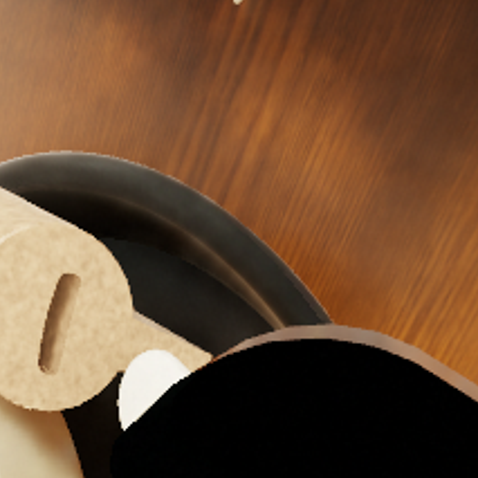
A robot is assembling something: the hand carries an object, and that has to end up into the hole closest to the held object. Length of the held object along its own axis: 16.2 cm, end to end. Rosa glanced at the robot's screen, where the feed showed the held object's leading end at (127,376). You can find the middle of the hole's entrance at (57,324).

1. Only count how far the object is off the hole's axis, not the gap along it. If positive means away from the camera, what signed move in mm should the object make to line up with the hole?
-8.1 mm
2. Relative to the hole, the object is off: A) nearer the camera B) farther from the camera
B
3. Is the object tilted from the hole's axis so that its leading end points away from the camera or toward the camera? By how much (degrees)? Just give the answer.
0°
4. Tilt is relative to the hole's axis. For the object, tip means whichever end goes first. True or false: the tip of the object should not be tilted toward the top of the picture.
True
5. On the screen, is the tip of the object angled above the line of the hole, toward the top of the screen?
Yes
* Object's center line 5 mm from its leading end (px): (138,387)
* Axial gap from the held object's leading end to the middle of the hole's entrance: 19.1 mm
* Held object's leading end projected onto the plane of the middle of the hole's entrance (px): (81,346)
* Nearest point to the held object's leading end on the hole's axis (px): (104,355)
